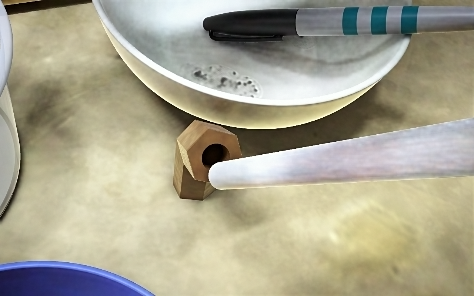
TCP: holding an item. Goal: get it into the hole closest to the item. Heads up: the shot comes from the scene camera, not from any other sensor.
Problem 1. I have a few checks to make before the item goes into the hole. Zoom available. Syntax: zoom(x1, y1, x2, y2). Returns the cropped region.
zoom(180, 120, 290, 230)
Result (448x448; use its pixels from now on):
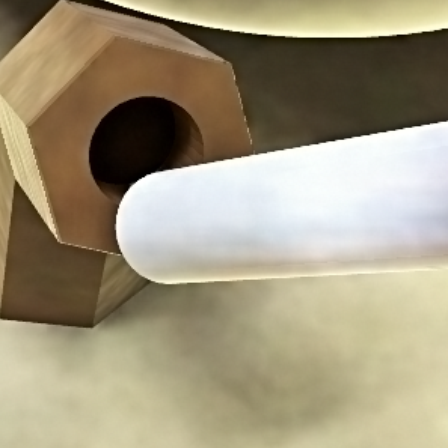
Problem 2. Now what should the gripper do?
Swing the item's rear end 13° to the left and 14° toward the bottom of the picture, pivoting on its leading end. Shift the item 3.9 mm toward the top of the picture. Then slide it straight in.
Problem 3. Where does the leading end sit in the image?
(164, 227)
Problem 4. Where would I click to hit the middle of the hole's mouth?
(146, 154)
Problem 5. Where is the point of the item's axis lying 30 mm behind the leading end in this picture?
(368, 204)
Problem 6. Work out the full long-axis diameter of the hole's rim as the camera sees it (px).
117 px
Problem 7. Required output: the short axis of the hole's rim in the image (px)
112 px
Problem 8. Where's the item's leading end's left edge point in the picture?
(113, 230)
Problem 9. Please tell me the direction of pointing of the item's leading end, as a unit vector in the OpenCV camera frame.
[-0.45, 0.10, 0.89]
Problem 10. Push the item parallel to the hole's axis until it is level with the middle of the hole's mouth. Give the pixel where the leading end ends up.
(141, 203)
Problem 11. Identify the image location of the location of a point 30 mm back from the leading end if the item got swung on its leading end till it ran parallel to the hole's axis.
(267, 337)
